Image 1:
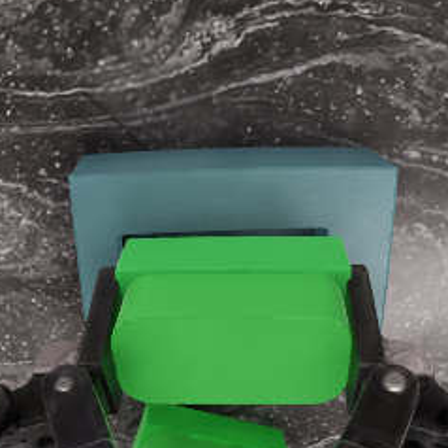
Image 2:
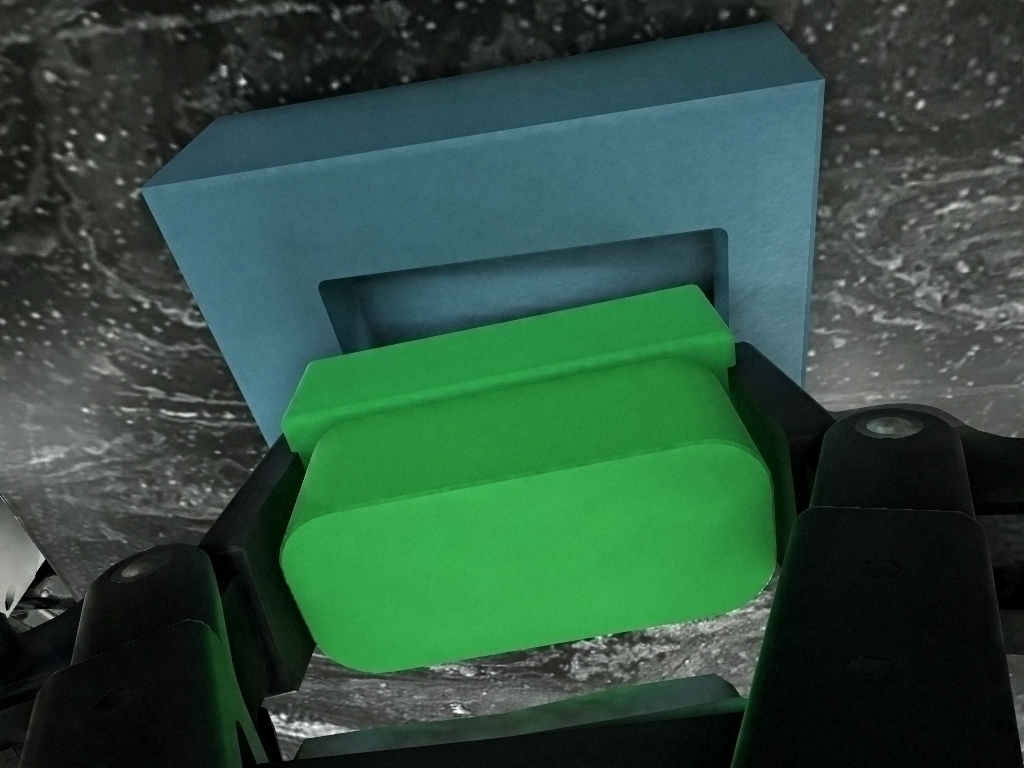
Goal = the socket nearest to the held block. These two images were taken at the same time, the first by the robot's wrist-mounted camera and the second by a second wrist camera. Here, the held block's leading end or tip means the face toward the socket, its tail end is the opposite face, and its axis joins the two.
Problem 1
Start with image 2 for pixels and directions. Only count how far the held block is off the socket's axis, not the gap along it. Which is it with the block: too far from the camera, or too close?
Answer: Too far from the camera, 5.0 mm.

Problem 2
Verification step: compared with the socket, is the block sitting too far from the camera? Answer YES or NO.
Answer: YES

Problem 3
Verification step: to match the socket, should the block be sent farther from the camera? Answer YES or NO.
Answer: NO

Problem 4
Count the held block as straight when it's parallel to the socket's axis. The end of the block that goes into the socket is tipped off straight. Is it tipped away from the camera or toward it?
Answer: away

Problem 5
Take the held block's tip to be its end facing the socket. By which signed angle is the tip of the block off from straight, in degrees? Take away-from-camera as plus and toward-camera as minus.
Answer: +9°

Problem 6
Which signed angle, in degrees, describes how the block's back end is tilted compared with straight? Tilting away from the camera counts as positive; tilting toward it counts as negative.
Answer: -9°

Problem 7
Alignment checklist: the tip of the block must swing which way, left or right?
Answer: right

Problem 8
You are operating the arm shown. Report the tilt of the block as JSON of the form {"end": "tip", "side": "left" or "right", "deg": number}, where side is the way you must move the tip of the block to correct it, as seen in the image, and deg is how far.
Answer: {"end": "tip", "side": "right", "deg": 5}

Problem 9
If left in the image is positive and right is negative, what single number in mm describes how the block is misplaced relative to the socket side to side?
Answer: +1.3 mm

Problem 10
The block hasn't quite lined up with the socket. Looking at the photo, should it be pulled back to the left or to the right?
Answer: It should be pulled back to the right.
